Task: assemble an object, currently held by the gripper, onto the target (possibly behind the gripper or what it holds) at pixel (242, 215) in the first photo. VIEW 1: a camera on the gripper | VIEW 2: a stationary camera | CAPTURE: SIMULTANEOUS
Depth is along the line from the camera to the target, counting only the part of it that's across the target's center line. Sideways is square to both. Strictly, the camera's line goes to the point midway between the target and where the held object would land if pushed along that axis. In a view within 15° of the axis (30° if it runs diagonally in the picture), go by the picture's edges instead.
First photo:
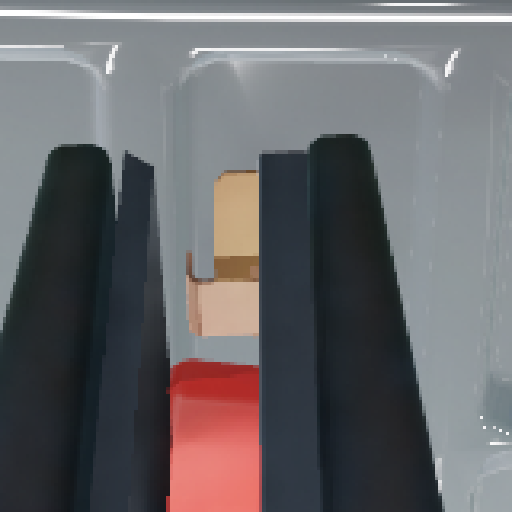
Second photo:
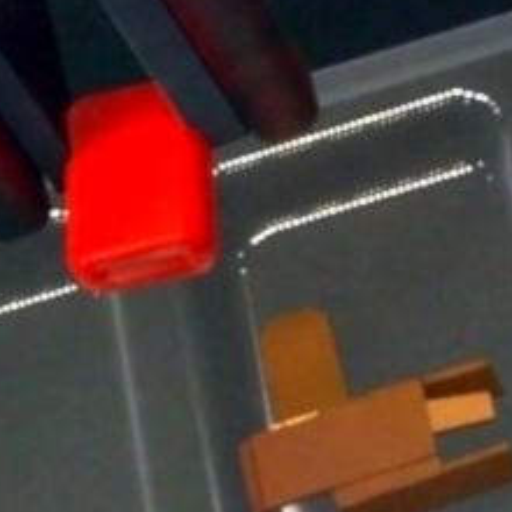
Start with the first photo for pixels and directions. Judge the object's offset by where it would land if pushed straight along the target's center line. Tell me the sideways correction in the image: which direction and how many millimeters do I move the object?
Right, 2.2 mm
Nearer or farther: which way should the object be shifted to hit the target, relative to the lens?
Nearer
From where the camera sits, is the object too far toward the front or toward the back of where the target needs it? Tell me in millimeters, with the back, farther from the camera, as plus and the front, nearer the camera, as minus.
+1.5 mm
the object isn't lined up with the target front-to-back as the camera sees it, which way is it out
back, away from the camera
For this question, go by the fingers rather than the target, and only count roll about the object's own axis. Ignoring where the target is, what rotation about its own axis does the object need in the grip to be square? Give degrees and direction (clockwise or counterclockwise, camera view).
9.9° counterclockwise
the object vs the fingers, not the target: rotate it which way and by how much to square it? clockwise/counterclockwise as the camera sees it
counterclockwise, 9.9°
